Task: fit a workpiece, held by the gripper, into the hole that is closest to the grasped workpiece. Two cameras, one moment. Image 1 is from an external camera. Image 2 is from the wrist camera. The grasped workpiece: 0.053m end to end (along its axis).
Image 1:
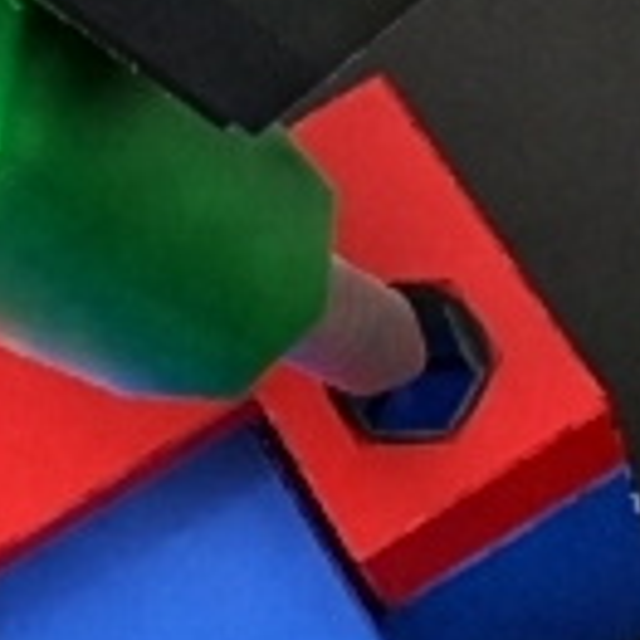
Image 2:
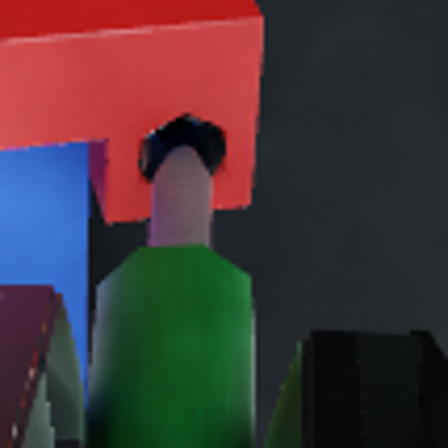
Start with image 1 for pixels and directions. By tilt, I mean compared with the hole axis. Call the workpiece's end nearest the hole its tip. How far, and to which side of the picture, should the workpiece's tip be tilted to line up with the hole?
16° to the left
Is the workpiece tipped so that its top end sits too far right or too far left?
left
